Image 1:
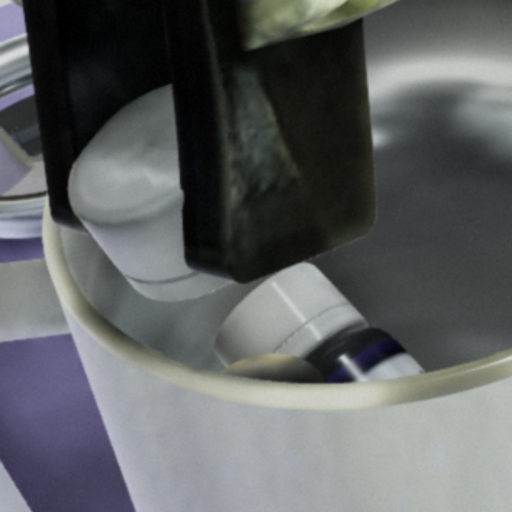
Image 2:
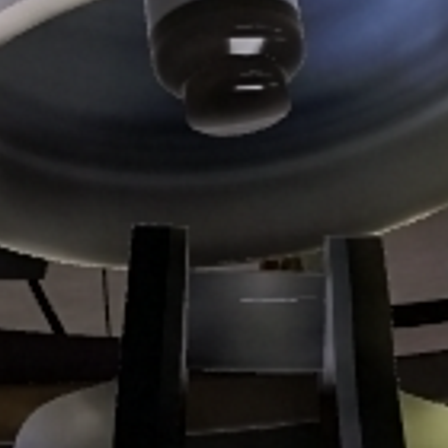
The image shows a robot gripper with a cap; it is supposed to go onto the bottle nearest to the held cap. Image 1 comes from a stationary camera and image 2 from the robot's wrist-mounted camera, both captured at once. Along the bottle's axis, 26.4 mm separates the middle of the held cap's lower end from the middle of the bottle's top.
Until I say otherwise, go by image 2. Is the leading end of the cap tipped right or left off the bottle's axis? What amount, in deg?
right, 11.1 deg

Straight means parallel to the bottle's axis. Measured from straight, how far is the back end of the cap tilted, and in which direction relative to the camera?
13.6°, away from the camera

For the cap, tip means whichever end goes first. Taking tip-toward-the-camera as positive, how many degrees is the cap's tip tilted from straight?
13.6 degrees

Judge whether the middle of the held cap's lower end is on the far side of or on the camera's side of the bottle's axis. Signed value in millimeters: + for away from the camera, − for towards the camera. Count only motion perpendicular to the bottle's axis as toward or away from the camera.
0

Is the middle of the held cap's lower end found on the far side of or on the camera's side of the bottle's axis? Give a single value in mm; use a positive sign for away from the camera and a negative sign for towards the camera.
0
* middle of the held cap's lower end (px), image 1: [210, 227]
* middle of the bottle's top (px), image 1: [262, 400]
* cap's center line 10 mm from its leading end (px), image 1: [165, 168]
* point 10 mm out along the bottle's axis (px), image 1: [246, 340]
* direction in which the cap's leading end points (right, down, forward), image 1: [0.44, 0.68, 0.58]
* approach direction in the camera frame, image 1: [0.16, 0.81, 0.57]
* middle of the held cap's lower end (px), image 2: [257, 275]
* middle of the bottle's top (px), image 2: [238, 111]
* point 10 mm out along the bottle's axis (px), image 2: [249, 171]
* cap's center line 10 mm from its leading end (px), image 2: [255, 345]
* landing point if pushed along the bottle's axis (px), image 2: [228, 111]
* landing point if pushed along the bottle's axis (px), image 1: [254, 393]

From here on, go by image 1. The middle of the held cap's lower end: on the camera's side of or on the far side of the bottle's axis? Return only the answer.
far side

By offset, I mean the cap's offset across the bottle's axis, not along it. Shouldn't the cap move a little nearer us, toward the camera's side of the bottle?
Yes

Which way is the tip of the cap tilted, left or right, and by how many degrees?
Right, 17.4 degrees

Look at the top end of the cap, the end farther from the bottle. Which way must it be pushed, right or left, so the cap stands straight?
Right
